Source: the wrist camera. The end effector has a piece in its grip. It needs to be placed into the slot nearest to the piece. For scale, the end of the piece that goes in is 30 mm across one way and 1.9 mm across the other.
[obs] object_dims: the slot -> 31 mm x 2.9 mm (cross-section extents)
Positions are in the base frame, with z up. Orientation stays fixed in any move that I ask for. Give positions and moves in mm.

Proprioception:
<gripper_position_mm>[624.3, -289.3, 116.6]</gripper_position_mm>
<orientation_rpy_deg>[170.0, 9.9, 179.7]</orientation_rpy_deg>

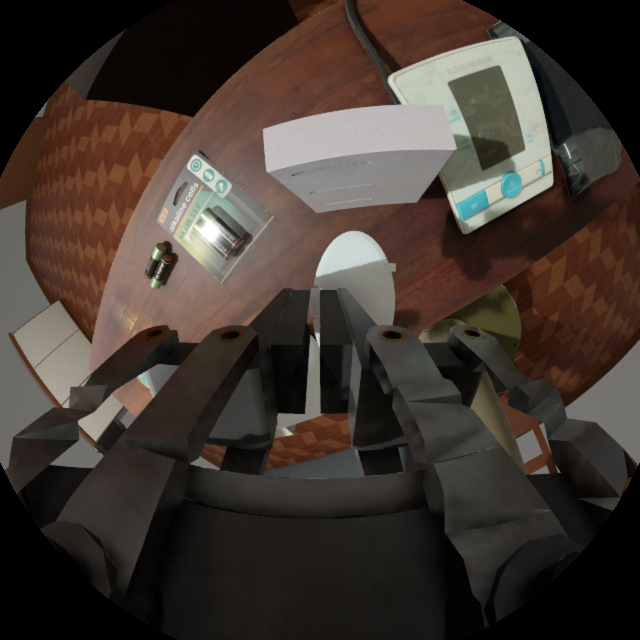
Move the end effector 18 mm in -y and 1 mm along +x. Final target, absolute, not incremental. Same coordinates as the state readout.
[625.3, -307.3, 116.6]
